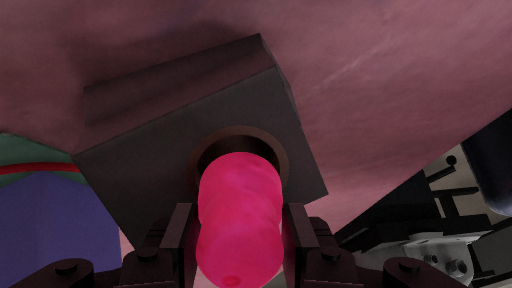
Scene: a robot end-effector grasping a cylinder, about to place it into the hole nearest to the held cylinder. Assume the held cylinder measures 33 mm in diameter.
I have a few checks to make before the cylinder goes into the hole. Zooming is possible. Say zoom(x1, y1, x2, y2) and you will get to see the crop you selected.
zoom(100, 88, 300, 288)
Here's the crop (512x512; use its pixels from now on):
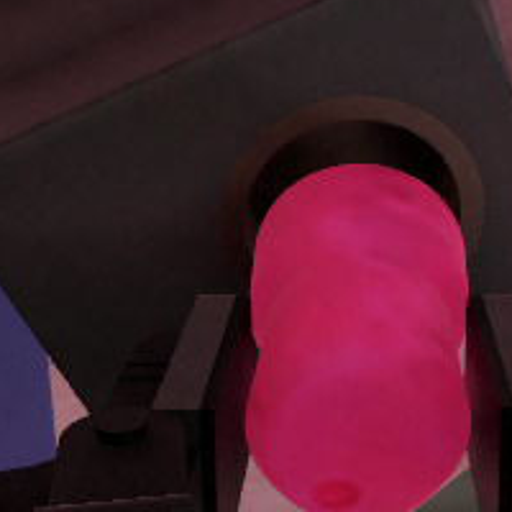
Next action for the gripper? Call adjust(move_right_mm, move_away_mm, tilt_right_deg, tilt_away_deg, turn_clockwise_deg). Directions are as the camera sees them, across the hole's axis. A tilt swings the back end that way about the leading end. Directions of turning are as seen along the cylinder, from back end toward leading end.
adjust(0.2, -1.8, 6, 1, 0)
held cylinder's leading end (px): [360, 252]
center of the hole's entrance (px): [353, 218]
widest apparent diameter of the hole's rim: 218 px
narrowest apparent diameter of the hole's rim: 190 px
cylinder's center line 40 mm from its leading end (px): [358, 408]
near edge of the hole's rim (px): [332, 121]
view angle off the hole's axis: 29 degrees
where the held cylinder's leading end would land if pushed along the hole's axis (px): [354, 228]
